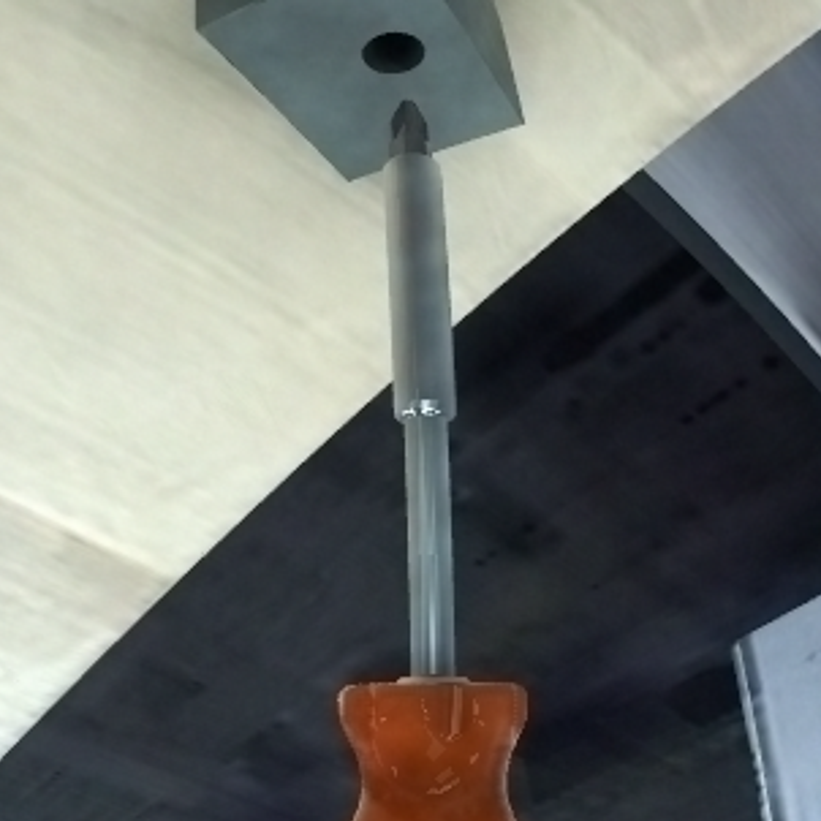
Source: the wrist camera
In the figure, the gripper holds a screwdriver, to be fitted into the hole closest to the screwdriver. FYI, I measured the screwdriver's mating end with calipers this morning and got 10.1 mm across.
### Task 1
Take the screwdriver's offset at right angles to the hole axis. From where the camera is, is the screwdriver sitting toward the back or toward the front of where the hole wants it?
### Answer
front
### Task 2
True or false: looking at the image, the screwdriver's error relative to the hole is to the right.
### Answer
True
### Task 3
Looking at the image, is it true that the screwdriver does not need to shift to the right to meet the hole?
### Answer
Yes
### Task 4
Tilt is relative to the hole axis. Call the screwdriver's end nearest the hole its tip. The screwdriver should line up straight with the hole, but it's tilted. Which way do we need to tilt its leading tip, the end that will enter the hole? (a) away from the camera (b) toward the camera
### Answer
a
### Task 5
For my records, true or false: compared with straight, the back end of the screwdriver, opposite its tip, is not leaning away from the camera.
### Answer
False
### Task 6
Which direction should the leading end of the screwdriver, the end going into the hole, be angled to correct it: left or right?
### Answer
left
